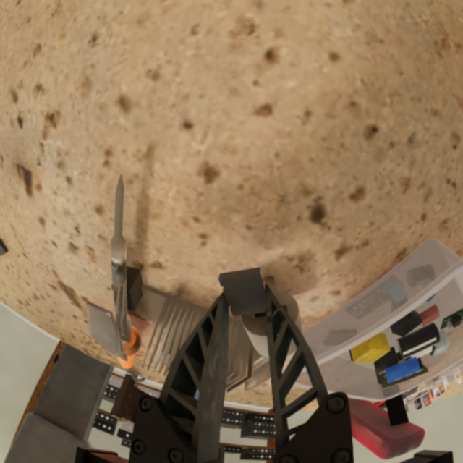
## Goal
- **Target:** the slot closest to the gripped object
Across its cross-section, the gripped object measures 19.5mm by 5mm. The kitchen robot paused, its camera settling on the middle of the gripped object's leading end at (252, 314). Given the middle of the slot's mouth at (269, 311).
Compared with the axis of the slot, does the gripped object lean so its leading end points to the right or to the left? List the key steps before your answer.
Leading end at (252, 314)
20 mm back along its center line: (243, 287)
If it were straight, that would be at (242, 289)
The difference has a component of 2.2 px to the right
At about 2.12 px/mm, that's 2.2 / 2.12 = 1.0 mm
Its rear end leans asin(1.0 / 20) = 3° that way, so its leading end points to the left
Final answer: Left

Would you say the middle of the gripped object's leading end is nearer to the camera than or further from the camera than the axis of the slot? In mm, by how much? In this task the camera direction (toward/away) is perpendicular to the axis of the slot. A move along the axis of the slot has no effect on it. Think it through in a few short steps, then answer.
Leading end at (252, 314), slot at (269, 311)
Gap along the axis ≈ 8.7 mm
Pushed straight in, it lands at (256, 323)
Its miss has a component of 6.8 px nearer to the camera
Scale that way ≈ 1.39 px/mm
Offset = 6.8 / 1.39 = 4.9 mm
Final answer: Nearer, 4.9 mm

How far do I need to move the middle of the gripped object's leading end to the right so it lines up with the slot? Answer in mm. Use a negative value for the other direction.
9.1

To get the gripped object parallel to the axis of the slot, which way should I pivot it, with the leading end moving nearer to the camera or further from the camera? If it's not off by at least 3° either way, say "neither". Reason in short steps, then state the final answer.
If it were straight, the gripped object would be seen about 39° from end-on
It's seen about 44° from end-on
Its rear end leans 44 - 39 = 5° further from the camera, so its leading end points nearer to the camera
Final answer: Further
